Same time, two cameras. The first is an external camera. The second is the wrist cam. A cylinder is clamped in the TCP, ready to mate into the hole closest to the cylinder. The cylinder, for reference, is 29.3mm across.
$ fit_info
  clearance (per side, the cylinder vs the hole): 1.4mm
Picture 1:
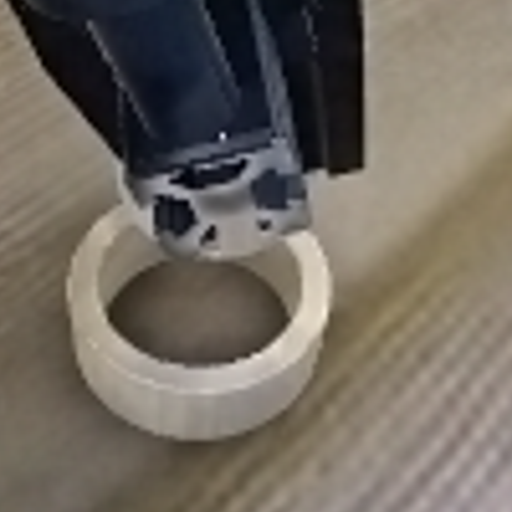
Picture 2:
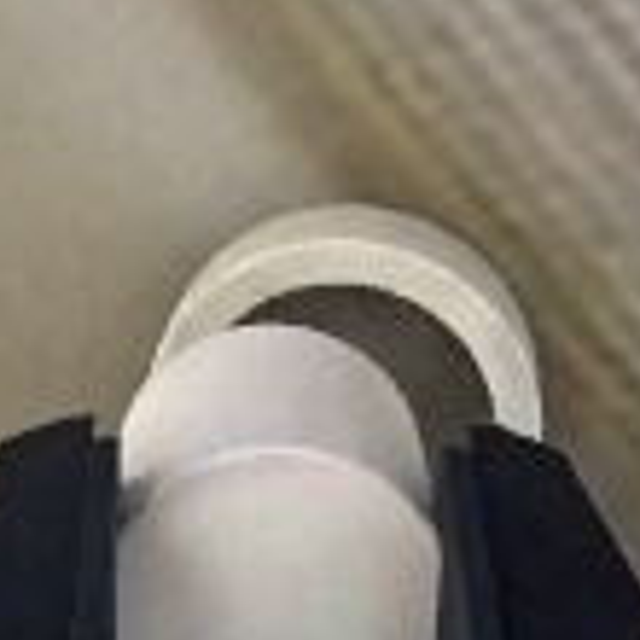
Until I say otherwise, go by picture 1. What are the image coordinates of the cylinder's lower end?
x=215, y=175
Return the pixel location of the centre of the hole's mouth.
x=199, y=277
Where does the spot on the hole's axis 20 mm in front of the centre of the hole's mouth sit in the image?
x=202, y=189
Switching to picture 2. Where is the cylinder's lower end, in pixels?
x=268, y=468
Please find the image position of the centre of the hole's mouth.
x=339, y=435
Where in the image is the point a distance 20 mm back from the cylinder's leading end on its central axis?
x=272, y=558
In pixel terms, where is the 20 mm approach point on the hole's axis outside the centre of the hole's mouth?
x=325, y=511
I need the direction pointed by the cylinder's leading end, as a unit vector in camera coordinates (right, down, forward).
[0.01, -0.41, 0.91]
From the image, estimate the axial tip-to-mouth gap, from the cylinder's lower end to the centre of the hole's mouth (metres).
0.0165 m
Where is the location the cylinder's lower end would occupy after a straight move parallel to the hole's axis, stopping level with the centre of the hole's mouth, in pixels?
x=284, y=409
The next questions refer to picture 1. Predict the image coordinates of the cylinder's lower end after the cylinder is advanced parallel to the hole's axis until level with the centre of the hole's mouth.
x=212, y=247
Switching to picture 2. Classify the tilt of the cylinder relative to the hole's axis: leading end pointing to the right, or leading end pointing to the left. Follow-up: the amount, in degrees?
left, 7°
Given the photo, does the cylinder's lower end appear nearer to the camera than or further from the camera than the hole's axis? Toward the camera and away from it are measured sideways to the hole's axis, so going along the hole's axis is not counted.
nearer
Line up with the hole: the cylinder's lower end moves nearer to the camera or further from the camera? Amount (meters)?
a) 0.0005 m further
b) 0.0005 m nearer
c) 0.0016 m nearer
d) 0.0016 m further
d
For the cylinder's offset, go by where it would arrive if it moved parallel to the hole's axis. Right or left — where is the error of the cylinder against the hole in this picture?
Left
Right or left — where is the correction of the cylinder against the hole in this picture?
Right
